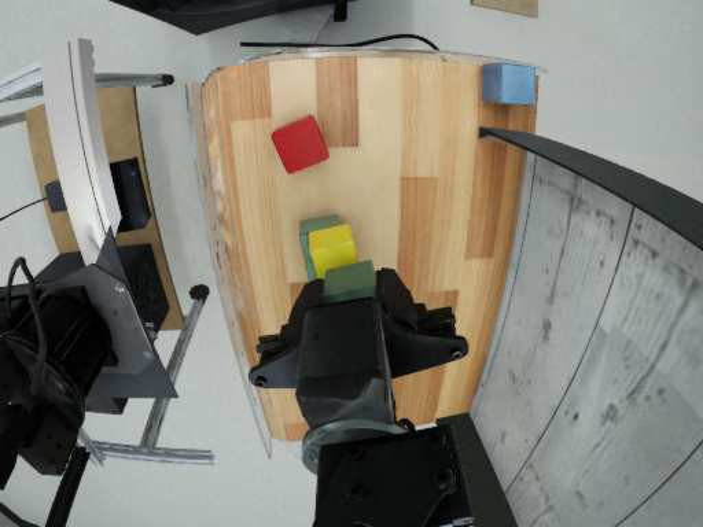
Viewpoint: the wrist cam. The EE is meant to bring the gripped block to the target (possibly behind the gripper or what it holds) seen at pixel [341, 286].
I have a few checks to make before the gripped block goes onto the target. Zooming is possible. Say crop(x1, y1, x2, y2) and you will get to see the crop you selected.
crop(260, 190, 460, 390)
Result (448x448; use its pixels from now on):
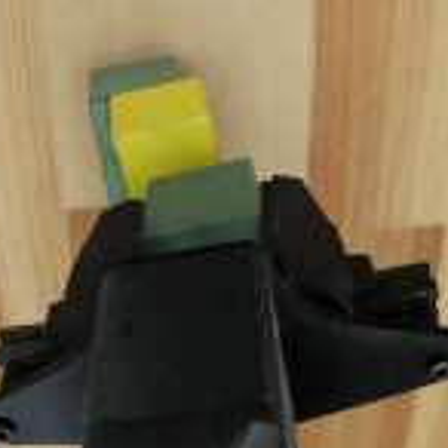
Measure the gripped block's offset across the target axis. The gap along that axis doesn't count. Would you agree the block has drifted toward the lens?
Yes
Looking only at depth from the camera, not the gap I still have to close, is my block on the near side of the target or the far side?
It's on the near side.
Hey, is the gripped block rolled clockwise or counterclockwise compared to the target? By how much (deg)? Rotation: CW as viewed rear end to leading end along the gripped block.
3 degrees counterclockwise
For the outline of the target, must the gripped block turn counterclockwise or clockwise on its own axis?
Clockwise
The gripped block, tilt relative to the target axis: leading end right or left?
Right
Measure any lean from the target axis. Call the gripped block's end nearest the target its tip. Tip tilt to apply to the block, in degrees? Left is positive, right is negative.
+6°
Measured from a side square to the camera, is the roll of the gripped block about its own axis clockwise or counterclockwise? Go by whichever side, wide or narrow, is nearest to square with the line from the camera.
Counterclockwise
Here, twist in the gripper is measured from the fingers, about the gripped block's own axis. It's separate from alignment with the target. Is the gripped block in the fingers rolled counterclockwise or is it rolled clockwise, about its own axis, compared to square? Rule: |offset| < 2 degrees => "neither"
Counterclockwise
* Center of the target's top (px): [183, 216]
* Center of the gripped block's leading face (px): [211, 212]
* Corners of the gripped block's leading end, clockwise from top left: [145, 178], [251, 153], [274, 243], [174, 265]
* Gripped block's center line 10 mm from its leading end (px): [212, 231]
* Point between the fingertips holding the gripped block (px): [210, 225]
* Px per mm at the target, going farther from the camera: 3.0
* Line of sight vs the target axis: 32 degrees
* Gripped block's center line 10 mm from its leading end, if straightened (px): [216, 231]
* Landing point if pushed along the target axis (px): [207, 197]
